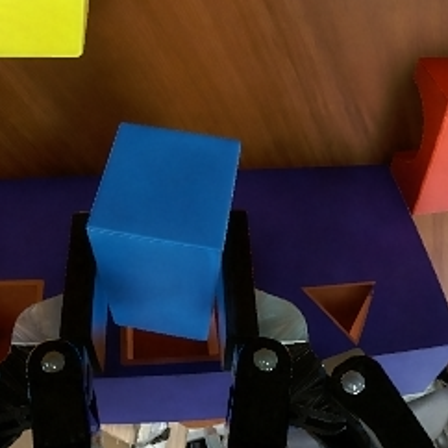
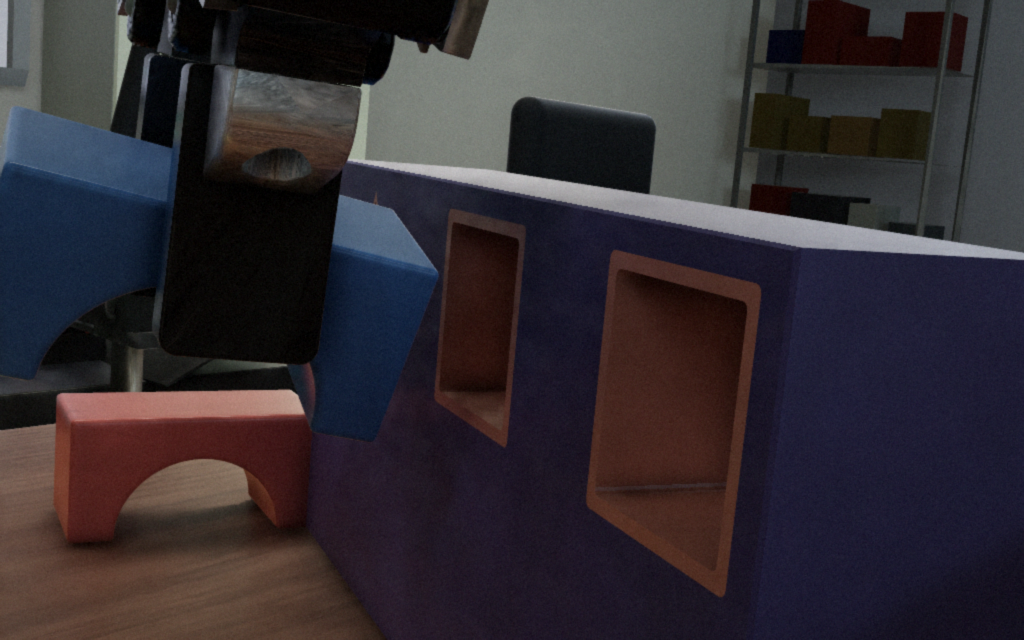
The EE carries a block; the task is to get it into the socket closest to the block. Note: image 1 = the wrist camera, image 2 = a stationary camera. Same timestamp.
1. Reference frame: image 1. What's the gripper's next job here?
Swing the block's tail end 12 deg away from the camera, pivoting on its leading end. Roll it 15 deg counterclockwise, as seen from its tail end. Shift the block 0.6 mm towards the camera. Then push it straight in.
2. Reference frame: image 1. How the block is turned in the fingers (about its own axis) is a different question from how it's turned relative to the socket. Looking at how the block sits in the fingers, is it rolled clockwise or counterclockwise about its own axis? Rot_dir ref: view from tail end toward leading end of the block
Clockwise
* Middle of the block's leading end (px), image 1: (169, 289)
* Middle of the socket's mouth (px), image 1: (170, 317)
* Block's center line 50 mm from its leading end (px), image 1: (167, 206)
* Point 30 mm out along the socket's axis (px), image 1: (169, 263)
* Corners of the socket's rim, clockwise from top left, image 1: (126, 282), (210, 278), (219, 354), (127, 359)
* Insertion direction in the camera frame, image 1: [-0.02, 0.70, 0.71]
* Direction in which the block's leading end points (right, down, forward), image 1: [-0.01, 0.55, 0.84]
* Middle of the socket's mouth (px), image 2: (476, 320)
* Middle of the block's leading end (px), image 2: (385, 322)
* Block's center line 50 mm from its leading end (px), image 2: (59, 246)
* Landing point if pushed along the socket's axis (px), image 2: (475, 324)
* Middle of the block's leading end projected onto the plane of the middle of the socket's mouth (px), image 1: (170, 315)
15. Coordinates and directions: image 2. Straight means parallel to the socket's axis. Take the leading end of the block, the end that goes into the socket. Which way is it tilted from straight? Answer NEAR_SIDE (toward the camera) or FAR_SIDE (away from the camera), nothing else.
FAR_SIDE
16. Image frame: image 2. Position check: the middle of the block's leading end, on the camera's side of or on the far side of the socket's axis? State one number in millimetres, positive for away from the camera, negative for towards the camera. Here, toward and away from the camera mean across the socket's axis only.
0.0
